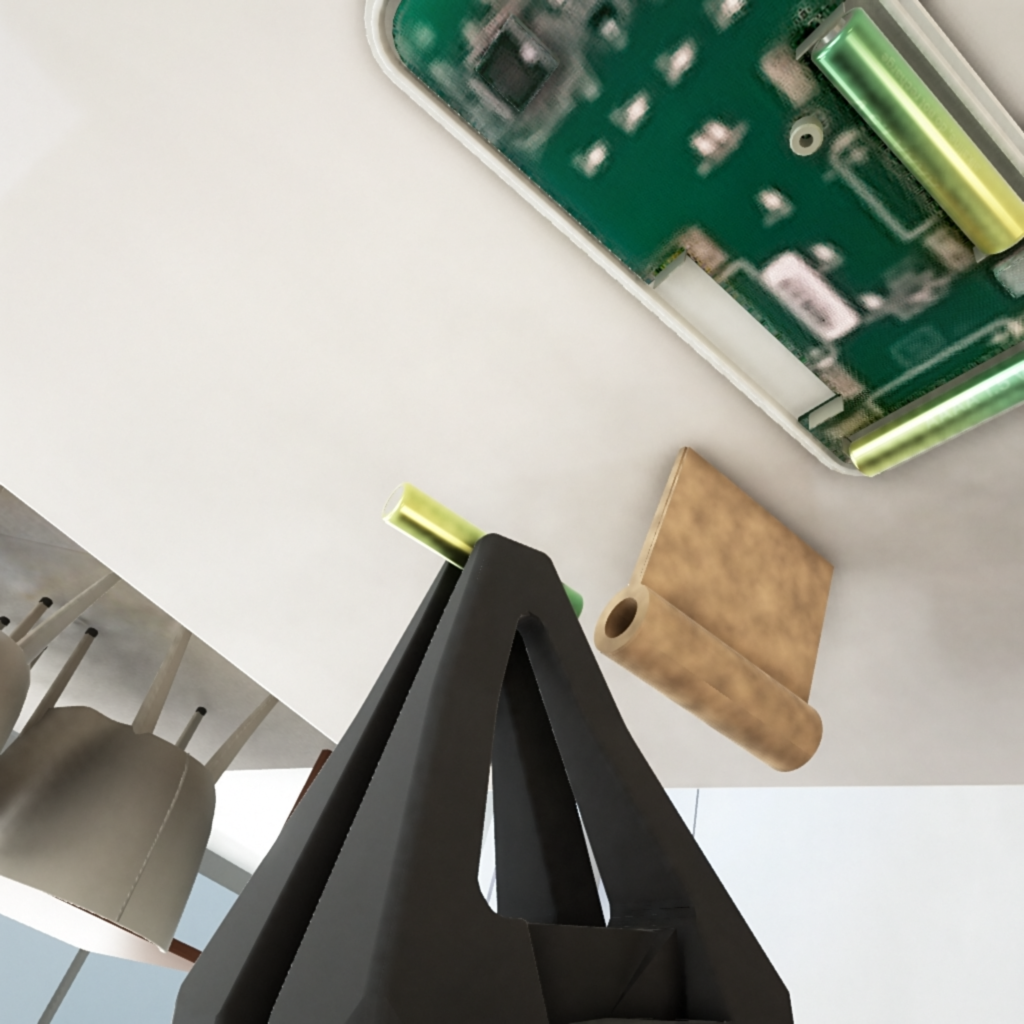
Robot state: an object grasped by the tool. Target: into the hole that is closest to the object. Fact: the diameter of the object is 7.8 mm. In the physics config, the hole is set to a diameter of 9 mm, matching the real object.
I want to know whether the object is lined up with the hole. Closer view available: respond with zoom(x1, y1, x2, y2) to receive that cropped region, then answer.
zoom(510, 590, 660, 740)
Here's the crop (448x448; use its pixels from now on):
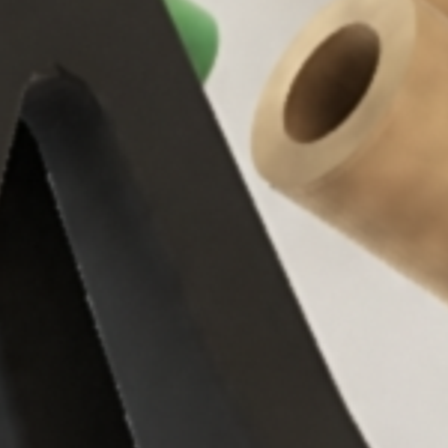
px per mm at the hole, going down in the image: 15.5
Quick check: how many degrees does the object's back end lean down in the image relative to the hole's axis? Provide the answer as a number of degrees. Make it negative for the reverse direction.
2
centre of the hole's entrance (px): [330, 82]
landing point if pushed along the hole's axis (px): [293, 142]
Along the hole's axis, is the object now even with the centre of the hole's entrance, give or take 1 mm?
no
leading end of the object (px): [190, 71]
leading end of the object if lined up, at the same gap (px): [228, 10]
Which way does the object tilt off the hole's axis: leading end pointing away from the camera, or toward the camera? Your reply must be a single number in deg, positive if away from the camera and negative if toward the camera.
6
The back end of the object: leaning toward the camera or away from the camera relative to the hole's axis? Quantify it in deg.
toward, 6°
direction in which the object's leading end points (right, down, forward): [0.76, 0.51, 0.41]
